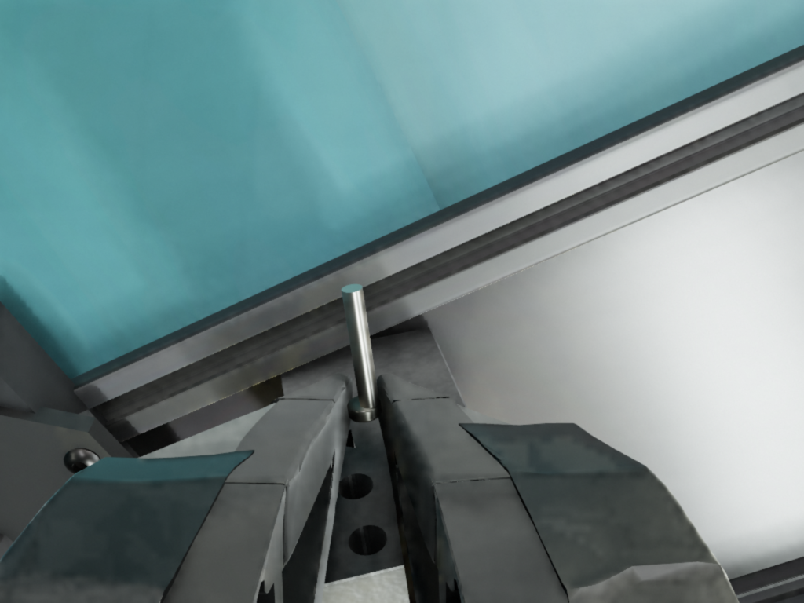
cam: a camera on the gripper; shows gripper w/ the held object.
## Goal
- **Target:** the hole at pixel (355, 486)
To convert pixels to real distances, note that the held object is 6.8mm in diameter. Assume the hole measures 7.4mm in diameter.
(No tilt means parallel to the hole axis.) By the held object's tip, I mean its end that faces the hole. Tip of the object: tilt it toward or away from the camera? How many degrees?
Away, 7°

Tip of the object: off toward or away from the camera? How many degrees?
Toward, 7°

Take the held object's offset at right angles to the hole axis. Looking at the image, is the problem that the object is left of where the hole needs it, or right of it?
It's right of it.

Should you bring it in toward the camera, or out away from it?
In toward the camera
